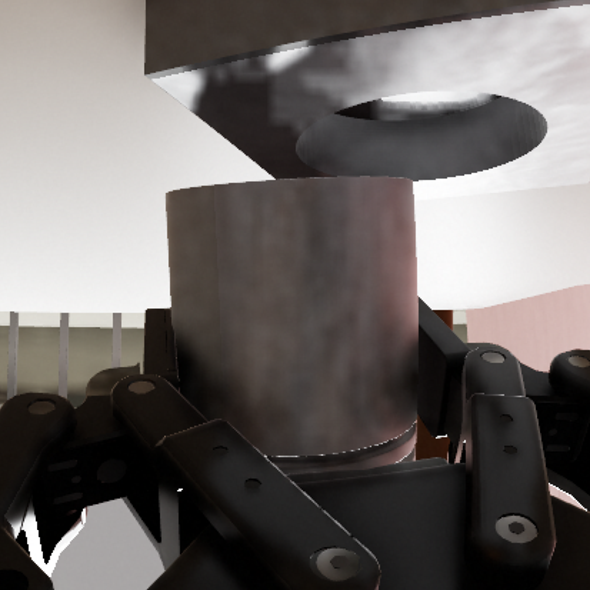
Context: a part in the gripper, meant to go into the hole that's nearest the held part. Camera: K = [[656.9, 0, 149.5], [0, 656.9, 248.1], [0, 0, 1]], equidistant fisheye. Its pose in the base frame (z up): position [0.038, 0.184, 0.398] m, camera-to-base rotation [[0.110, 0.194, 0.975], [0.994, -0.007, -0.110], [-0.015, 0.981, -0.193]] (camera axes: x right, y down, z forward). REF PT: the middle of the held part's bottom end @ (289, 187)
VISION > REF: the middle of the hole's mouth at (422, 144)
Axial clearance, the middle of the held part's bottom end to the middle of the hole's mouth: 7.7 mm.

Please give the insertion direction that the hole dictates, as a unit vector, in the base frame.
[0.00, 0.00, -1.00]

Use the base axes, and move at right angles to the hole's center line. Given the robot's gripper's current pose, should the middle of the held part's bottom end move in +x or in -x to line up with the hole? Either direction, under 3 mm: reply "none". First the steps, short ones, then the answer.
Move right ≈ 32.2 mm, along [-0.21, 0.98, 0.00]
Move away from the camera ≈ -1.9 mm, along [0.98, 0.21, 0.00]
x: 32.2 × -0.21 + -1.9 × 0.98 = -8.6 mm
Answer: -x

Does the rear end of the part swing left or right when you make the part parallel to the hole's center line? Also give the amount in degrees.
0 deg

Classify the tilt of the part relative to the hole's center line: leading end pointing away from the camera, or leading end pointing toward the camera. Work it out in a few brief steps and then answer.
If it were straight, the part would be seen about 74° from end-on
It's seen about 87° from end-on
Its rear end leans 87 - 74 = 13° away from the camera, so its leading end points toward the camera
Answer: Toward

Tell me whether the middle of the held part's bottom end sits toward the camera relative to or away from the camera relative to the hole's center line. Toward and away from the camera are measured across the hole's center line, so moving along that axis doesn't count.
Away

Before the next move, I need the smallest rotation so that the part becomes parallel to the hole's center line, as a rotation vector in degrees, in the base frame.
[2, -13, 0]

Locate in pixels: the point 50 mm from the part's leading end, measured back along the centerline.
(296, 395)

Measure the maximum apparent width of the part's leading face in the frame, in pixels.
248 px

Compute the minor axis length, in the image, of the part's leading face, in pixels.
14 px

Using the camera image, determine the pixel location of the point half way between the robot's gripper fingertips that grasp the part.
(281, 329)

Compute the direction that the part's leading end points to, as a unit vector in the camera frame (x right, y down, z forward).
[-0.05, -1.00, -0.03]

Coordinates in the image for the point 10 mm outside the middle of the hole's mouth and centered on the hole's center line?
(426, 186)

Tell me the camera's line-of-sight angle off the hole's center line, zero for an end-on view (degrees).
71 deg

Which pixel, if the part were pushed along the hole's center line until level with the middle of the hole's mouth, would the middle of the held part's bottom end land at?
(287, 156)
